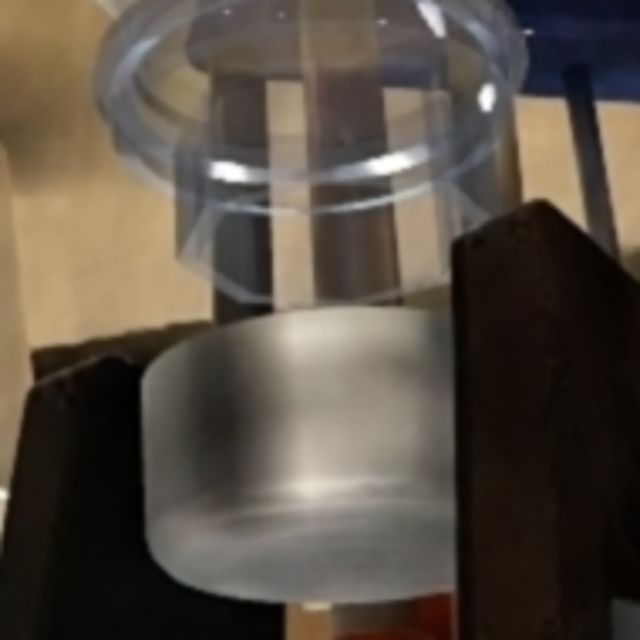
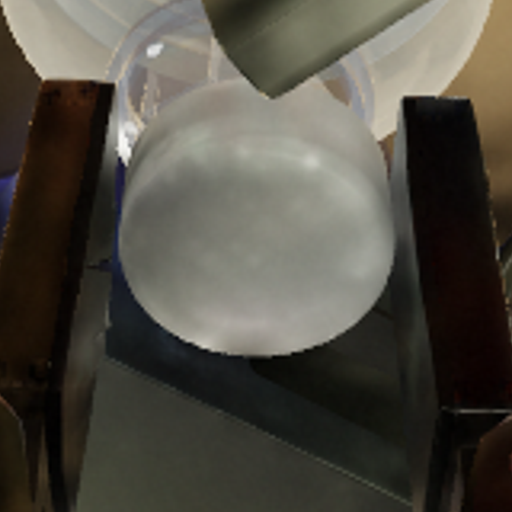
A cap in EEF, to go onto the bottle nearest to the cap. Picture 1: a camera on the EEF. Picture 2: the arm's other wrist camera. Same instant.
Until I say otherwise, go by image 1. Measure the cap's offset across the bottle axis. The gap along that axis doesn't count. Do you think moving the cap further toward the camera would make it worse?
No
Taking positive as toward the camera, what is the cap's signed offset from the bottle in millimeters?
-4 mm
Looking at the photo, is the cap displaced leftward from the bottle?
Yes
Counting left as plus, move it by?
-1 mm
